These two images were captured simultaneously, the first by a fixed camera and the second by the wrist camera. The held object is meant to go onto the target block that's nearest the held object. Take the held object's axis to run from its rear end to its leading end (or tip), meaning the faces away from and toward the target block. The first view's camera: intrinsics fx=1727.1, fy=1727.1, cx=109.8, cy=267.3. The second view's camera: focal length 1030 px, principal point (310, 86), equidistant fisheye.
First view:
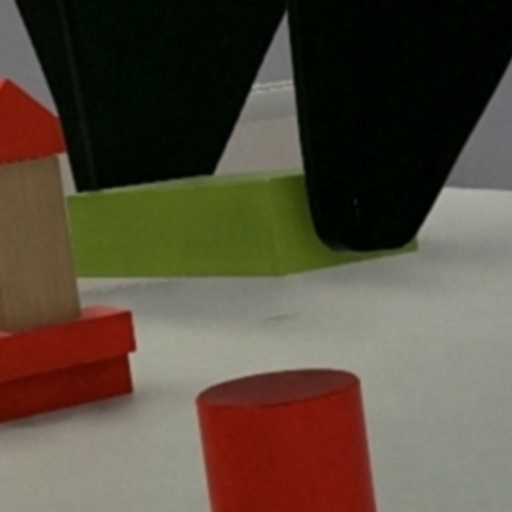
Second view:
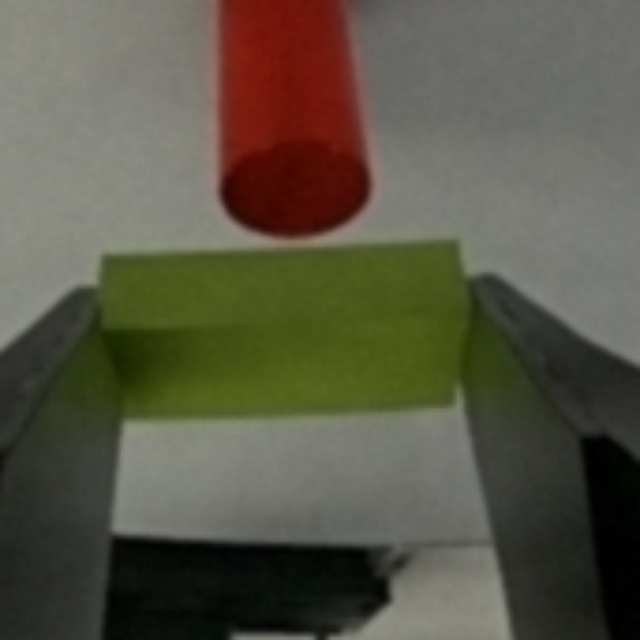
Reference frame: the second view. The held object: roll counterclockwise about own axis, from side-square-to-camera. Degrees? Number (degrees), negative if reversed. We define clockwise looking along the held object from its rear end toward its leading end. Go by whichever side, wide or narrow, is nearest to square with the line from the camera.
+1
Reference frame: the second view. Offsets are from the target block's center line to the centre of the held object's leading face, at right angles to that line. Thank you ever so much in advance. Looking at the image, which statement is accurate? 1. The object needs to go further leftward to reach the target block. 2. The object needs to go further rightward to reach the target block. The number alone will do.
2
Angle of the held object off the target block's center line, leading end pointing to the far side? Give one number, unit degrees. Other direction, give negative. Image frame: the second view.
+2
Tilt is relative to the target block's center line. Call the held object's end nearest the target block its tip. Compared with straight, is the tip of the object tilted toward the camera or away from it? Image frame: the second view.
The tip is tilted 2° away from the camera.
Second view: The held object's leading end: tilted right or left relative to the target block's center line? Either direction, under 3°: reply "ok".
ok
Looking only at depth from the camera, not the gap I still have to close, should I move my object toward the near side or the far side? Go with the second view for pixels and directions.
Toward the near side.
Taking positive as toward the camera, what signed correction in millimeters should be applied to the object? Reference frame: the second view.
+2 mm
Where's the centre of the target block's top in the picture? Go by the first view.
(276, 386)
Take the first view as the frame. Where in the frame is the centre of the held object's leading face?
(237, 265)
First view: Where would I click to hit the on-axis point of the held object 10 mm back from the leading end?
(229, 198)
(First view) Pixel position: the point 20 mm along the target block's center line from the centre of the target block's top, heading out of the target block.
(259, 253)
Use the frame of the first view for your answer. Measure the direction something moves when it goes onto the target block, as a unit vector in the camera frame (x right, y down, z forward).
[0.14, 0.98, 0.12]
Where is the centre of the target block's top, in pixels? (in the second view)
(296, 194)
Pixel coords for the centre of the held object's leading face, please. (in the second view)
(282, 299)
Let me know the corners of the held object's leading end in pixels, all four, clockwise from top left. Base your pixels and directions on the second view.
(100, 252), (459, 237), (444, 337), (128, 351)
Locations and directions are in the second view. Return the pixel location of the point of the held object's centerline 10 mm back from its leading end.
(284, 356)
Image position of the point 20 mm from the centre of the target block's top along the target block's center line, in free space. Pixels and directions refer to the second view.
(304, 300)
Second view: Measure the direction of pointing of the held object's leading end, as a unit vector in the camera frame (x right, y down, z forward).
[-0.04, -0.68, 0.74]
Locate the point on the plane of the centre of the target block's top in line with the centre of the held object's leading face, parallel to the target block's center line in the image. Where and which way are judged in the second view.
(276, 202)
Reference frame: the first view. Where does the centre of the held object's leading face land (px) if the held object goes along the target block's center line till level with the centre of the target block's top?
(254, 387)
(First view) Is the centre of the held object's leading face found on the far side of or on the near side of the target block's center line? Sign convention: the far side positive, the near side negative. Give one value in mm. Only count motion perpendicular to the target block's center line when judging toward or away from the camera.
+1
